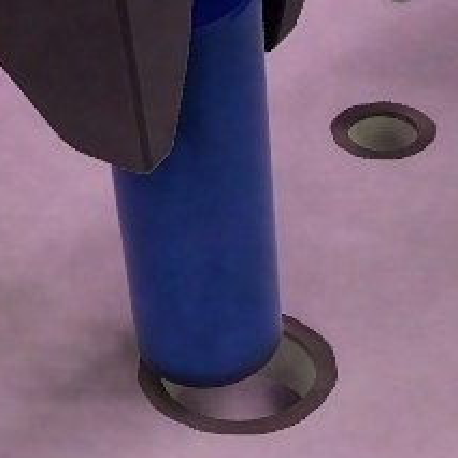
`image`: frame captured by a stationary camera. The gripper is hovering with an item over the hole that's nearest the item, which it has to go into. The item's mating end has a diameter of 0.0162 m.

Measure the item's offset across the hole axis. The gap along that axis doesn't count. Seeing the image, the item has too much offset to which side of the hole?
The left
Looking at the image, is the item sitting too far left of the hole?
Yes
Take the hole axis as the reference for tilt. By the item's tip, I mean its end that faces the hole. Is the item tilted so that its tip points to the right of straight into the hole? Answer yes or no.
yes
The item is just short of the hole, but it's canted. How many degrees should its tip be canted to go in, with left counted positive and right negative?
+4°
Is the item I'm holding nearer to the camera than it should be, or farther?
It's farther than it should be.
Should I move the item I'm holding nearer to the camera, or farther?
I should move it nearer.
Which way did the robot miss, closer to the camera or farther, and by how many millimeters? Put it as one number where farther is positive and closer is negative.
+2.2 mm
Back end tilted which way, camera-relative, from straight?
Toward the camera.
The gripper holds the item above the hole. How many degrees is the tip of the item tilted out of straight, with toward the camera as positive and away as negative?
-10°
